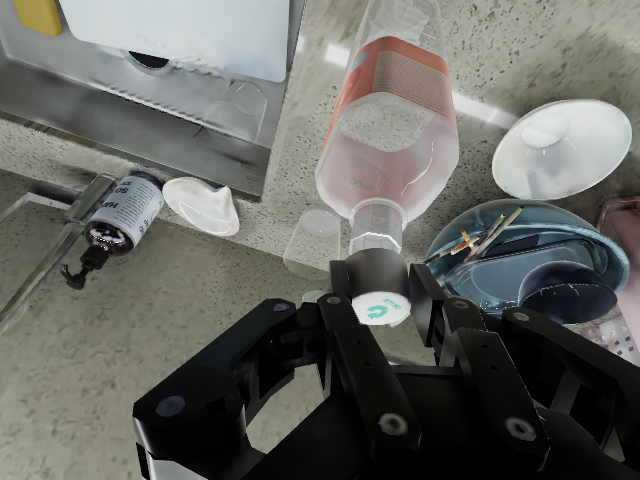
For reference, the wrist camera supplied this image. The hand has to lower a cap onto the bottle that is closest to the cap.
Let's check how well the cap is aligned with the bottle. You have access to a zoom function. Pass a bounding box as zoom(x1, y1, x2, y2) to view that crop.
zoom(330, 210, 440, 320)
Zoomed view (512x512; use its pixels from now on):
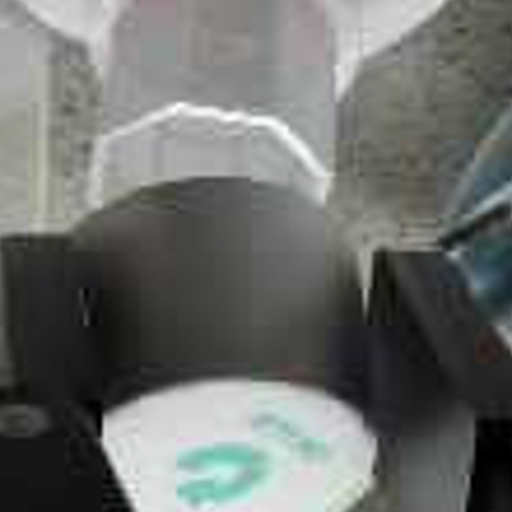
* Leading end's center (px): [201, 274]
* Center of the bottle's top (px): [206, 187]
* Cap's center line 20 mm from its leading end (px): [217, 435]
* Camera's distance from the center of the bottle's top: 18.6 cm
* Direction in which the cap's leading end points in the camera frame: [0.02, -0.74, 0.67]
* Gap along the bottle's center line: 11.9 mm
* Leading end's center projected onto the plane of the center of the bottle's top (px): [209, 189]

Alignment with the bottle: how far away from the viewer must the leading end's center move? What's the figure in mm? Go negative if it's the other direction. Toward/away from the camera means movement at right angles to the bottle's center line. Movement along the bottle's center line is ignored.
-0.3

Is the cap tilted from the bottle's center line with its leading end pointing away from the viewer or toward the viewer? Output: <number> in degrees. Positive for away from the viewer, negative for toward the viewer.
1

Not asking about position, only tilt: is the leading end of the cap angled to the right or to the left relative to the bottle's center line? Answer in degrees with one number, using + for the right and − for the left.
-9
